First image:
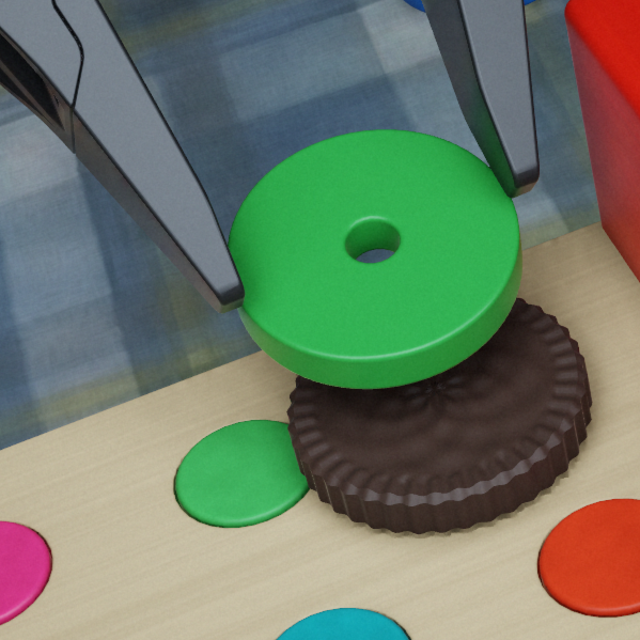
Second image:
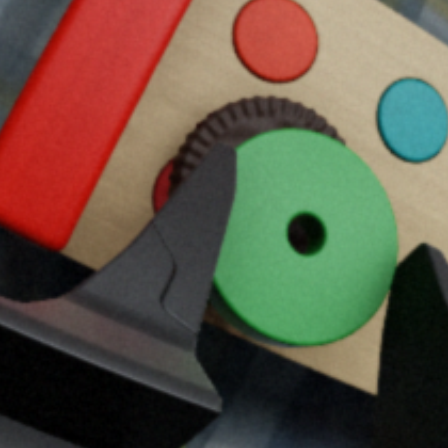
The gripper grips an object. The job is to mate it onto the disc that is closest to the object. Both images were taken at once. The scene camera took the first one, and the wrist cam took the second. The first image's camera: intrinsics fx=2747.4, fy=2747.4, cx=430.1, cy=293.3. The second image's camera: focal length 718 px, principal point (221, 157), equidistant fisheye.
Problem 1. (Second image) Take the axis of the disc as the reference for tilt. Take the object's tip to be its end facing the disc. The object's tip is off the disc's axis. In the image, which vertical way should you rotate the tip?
Up
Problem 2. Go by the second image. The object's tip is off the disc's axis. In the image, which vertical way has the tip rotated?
Down
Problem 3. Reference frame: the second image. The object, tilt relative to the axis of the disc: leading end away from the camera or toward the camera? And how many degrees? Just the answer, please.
Toward, 5°
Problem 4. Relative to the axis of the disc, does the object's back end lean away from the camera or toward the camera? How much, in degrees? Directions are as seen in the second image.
Away, 5°
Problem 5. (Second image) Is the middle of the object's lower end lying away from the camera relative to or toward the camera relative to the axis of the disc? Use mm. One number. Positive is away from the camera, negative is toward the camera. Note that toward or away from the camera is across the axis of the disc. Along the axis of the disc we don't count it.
-2.6
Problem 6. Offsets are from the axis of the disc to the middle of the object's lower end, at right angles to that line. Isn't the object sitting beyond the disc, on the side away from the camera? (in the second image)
No
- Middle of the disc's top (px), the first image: (433, 384)
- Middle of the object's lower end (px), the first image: (378, 272)
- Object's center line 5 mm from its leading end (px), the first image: (374, 251)
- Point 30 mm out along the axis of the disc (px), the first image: (395, 234)
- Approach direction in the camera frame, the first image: [0.18, 0.74, 0.65]
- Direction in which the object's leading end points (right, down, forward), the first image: [0.10, 0.60, 0.79]
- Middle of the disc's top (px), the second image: (273, 195)
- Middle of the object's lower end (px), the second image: (289, 241)
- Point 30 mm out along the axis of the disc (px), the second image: (329, 189)
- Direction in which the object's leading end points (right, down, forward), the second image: [-0.35, 0.27, 0.90]
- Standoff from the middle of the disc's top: 16.0 mm
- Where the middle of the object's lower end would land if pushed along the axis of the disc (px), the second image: (263, 239)
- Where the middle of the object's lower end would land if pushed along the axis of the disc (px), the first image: (398, 350)
